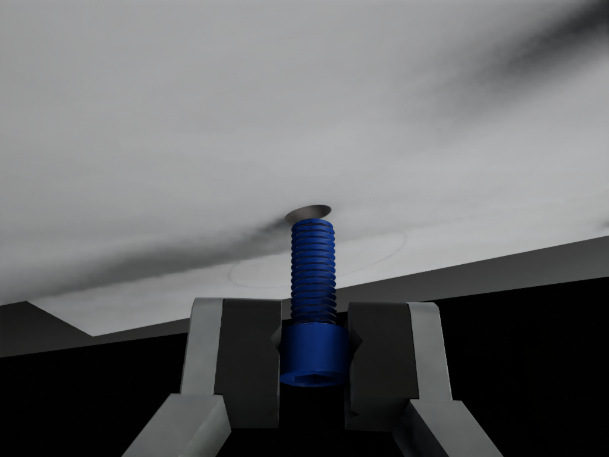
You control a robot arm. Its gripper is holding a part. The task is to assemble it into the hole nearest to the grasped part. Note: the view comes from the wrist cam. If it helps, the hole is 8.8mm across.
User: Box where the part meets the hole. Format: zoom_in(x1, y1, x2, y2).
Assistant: zoom_in(200, 140, 440, 380)
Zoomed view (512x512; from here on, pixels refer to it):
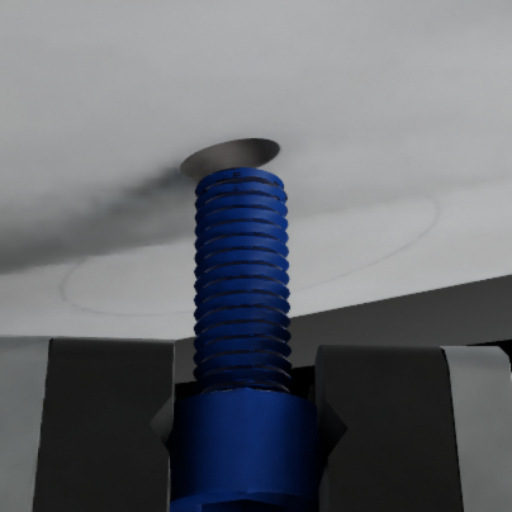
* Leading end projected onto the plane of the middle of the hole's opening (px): (234, 158)
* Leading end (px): (241, 188)
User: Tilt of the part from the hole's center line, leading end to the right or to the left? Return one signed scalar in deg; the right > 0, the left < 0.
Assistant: 11
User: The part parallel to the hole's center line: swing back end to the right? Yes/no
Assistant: Yes
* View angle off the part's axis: 63 deg
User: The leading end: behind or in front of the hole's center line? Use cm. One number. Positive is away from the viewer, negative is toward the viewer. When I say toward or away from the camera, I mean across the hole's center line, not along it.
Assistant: -0.02
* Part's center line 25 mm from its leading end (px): (243, 469)
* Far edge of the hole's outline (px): (233, 176)
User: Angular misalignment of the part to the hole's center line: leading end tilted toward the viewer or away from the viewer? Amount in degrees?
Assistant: Away, 9 deg
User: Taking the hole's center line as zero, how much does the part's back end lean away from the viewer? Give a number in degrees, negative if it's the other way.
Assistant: -9
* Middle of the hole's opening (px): (230, 160)
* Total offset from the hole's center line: 0.05 cm
